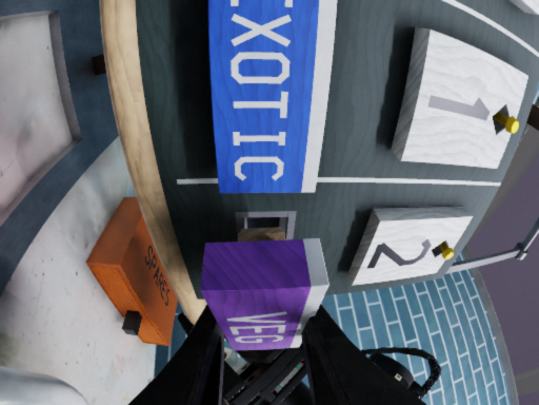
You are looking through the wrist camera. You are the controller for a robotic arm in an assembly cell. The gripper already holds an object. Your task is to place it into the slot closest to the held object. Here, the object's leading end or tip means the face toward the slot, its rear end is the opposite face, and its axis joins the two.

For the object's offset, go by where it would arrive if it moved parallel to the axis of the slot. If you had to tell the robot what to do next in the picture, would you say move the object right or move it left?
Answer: I'd say move it right.

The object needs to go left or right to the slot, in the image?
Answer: Right

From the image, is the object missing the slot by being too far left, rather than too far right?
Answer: Yes

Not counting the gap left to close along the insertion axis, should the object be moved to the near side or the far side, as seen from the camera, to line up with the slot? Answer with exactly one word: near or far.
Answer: far

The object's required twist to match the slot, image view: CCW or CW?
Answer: CW

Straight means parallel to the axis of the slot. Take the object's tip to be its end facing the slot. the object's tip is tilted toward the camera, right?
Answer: yes

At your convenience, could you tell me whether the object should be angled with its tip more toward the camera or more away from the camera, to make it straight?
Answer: Away

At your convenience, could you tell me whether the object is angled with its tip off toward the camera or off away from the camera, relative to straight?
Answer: Toward
